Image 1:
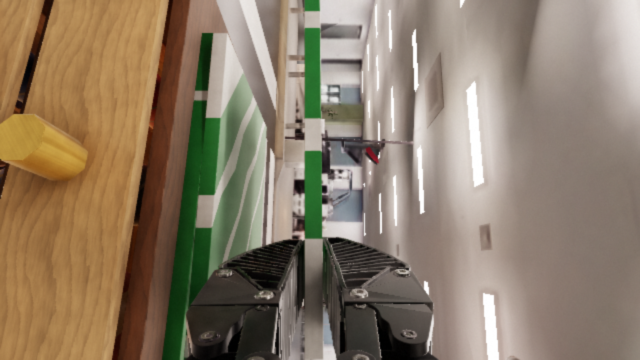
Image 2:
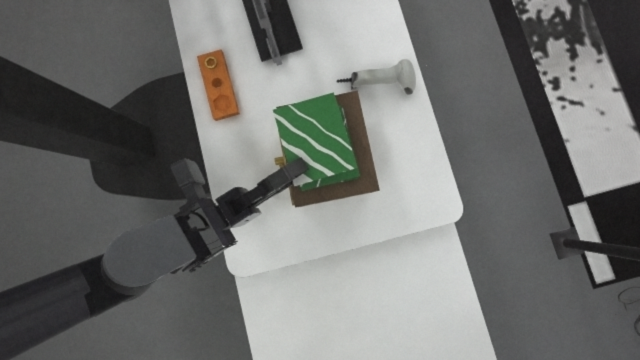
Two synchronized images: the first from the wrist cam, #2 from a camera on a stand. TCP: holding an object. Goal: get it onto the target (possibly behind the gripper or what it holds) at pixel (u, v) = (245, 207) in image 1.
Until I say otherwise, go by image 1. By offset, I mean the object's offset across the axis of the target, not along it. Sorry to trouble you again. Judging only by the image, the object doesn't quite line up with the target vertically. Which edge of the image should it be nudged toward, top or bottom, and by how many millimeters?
Bottom, 12.3 mm
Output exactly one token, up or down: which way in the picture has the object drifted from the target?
up
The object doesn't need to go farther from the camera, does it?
Yes, it does.
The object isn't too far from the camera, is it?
No, it isn't.
